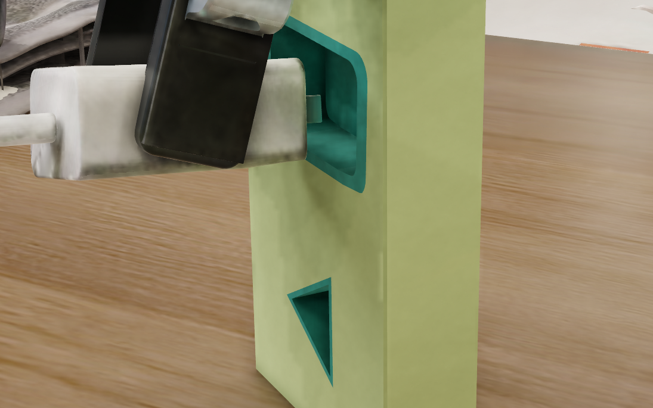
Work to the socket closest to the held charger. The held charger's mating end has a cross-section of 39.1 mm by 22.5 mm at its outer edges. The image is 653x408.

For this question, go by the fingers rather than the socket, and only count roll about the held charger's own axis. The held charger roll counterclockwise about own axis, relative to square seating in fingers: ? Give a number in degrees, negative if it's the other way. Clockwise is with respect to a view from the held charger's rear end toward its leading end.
8
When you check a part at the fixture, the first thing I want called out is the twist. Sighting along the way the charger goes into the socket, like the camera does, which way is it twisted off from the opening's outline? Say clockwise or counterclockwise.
counterclockwise
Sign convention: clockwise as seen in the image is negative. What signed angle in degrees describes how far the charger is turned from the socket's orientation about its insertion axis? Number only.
16
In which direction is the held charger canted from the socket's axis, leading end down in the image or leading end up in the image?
down
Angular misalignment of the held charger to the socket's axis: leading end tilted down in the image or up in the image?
down
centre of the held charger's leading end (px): (309,109)
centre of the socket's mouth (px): (311,97)
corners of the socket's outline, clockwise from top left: (269,17), (356,60), (357,182), (272,127)
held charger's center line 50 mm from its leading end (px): (84,120)
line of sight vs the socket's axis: 66 deg
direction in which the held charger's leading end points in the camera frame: [0.89, -0.08, 0.44]
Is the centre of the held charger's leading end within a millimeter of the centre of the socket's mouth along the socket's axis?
yes
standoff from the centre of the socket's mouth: 0.9 mm
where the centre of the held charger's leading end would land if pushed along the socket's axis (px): (312,108)
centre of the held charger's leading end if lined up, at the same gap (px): (308,97)
